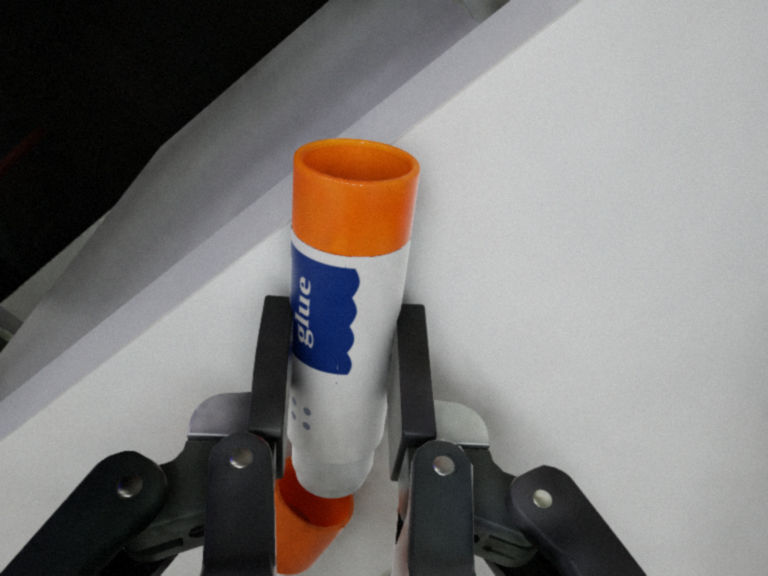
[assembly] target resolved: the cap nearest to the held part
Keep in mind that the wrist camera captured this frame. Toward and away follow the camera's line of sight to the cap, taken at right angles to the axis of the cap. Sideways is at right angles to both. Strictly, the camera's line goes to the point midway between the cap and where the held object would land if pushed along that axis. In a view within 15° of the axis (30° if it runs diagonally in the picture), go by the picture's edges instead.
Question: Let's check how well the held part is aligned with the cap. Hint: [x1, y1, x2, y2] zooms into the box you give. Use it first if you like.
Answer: [250, 136, 690, 576]
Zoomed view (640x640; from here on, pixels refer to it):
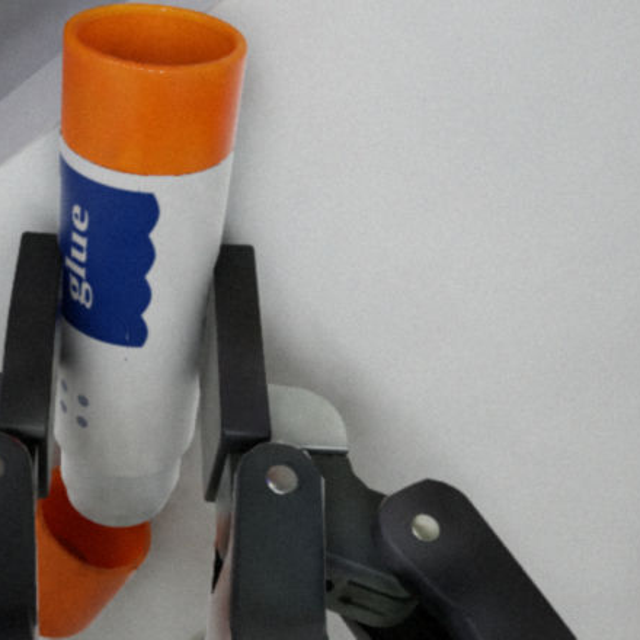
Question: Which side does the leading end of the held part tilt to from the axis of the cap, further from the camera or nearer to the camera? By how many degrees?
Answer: Further, 12°
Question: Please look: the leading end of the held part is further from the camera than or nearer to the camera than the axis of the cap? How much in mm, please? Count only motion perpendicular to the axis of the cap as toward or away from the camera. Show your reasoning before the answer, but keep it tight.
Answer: Leading end at [118, 484], cap at [94, 515]
Gap along the axis ≈ 10.7 mm
Pushed straight in, it lands at [94, 515]
Its miss has a component of 0.3 px nearer to the camera
Scale that way ≈ 3.53 px/mm
Offset = 0.3 / 3.53 = 0.1 mm
Answer: Nearer, 0.1 mm
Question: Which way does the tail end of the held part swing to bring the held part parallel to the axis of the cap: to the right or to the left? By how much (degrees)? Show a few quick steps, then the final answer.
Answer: Leading end at [118, 484]
50 mm back along its center line: [135, 285]
If it were straight, that would be at [250, 310]
The difference has a component of 104.4 px to the left
At about 5.7 px/mm, that's 104.4 / 5.7 = 18.3 mm
Its tail end leans asin(18.3 / 50) = 21° that way, so its leading end points to the right
Answer: Right, 21°
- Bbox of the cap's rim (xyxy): [40, 467, 146, 568]
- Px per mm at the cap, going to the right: 4.8
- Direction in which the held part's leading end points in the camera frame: [-0.10, 0.84, 0.53]
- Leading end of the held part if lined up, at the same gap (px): [118, 483]
